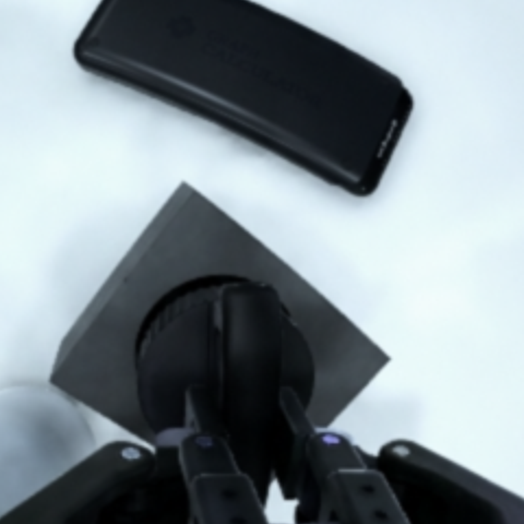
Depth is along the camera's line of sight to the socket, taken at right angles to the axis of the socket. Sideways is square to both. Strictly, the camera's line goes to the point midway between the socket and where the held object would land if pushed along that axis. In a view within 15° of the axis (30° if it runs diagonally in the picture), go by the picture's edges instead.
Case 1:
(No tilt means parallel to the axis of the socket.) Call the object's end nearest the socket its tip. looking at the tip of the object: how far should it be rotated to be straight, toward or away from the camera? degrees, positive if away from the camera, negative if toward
-2°
